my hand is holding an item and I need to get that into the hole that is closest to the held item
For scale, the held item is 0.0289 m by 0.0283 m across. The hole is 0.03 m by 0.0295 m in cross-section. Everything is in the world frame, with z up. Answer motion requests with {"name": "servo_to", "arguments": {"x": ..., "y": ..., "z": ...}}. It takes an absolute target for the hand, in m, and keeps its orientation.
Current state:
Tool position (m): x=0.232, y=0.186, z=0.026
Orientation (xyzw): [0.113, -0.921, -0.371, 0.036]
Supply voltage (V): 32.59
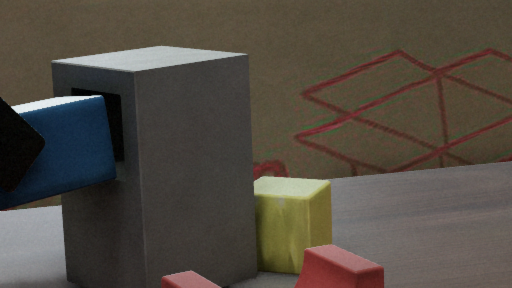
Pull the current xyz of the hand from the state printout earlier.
x=0.232, y=0.186, z=0.026
